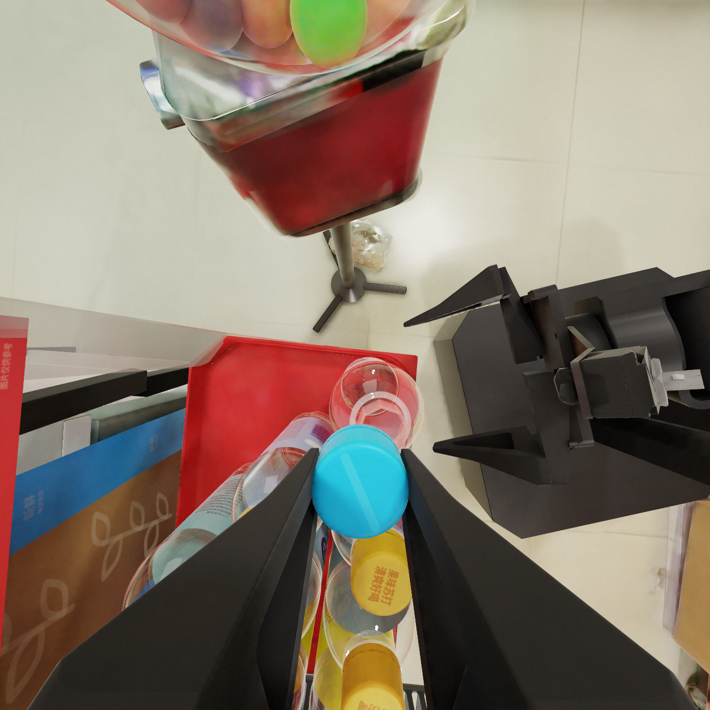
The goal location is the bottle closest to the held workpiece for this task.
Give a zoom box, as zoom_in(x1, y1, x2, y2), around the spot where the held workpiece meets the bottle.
zoom_in(280, 340, 480, 540)
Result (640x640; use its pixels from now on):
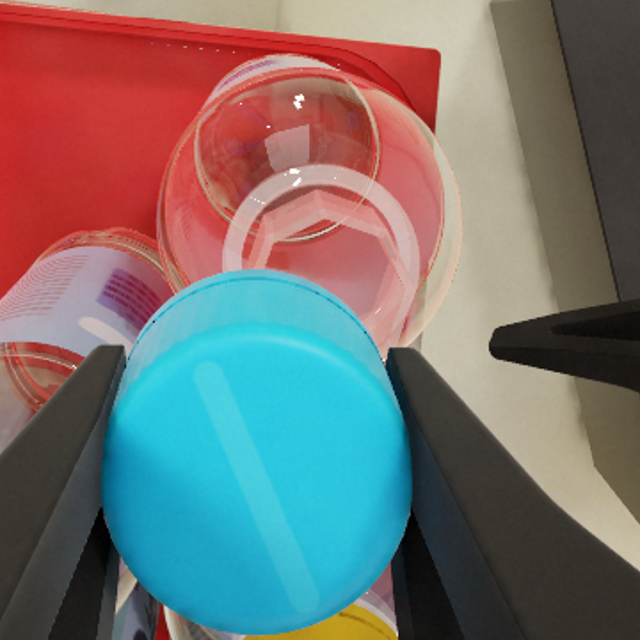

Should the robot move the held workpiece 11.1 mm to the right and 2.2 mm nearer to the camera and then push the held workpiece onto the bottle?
Yes. It's already straight, so go ahead.

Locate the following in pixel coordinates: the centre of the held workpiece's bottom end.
x=254, y=402

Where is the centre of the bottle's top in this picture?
x=329, y=293

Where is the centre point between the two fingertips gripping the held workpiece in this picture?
x=255, y=390

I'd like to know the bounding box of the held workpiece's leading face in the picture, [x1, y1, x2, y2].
[120, 269, 389, 535]

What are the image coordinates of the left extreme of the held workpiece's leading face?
x=121, y=421

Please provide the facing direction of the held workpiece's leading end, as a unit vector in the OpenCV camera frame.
[0.01, -0.02, 1.00]

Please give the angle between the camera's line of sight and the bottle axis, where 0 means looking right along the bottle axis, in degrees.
15

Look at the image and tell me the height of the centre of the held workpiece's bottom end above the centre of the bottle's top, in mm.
31.7

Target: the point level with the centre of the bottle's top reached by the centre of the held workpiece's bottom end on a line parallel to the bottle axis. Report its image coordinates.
x=254, y=320

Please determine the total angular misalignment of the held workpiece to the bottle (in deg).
0
